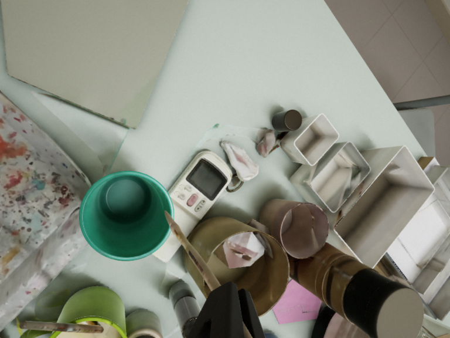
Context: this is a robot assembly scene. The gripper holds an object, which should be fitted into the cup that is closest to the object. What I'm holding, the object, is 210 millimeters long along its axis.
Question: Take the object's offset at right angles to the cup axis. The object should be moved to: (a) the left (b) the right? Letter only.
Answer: a

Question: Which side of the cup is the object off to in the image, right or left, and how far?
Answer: Right, 33.6 mm

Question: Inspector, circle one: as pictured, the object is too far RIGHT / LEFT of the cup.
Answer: Right

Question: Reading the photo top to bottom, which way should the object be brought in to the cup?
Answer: Toward the bottom

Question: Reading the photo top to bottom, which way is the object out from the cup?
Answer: Toward the top
